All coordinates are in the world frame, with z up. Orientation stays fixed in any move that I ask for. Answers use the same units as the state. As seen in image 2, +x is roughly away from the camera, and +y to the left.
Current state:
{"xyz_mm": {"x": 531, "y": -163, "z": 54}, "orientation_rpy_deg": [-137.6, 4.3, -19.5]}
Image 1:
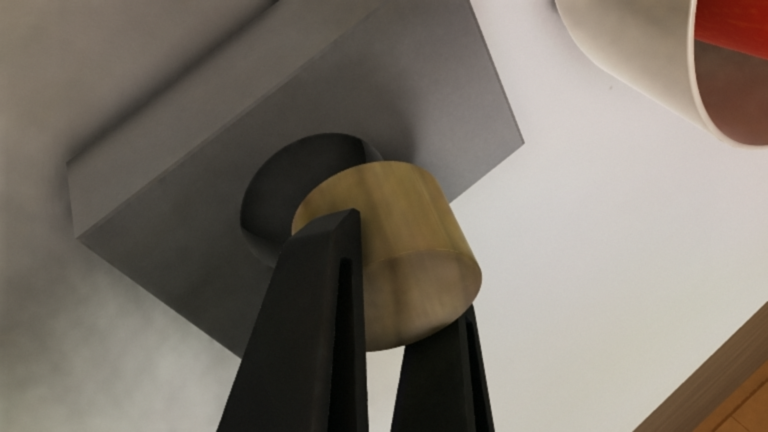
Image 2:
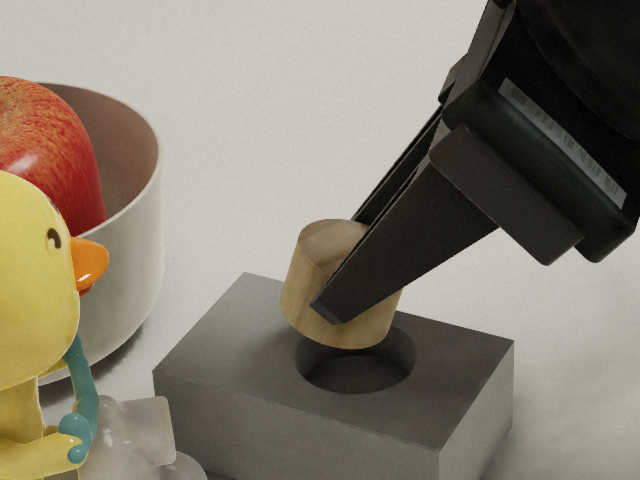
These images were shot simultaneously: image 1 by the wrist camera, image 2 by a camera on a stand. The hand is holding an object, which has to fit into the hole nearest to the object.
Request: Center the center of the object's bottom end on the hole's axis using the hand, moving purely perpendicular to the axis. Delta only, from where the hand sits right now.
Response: {"x": -4, "y": -5, "z": 0}
